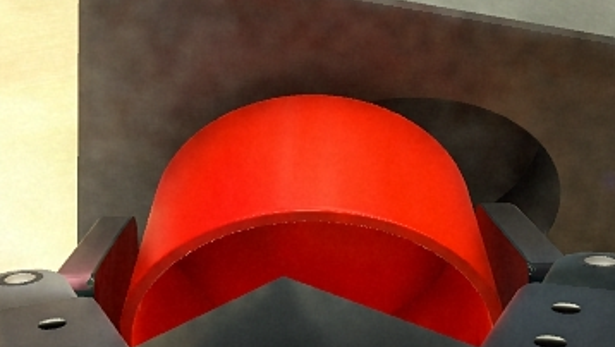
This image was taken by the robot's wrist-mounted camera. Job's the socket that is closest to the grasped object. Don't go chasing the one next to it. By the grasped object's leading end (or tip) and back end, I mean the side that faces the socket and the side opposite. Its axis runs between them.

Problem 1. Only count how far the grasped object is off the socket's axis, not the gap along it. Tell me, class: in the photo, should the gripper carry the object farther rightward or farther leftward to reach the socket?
It should carry it farther rightward.
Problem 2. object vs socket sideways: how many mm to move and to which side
17.5 mm, right
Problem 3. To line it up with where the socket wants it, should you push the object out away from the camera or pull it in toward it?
Push out
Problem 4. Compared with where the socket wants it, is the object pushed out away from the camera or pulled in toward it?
Pulled in
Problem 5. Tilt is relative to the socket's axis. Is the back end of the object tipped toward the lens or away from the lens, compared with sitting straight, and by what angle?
Toward the lens, 9°
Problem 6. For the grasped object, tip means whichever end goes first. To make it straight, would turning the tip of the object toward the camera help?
Yes
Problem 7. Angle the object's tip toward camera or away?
toward
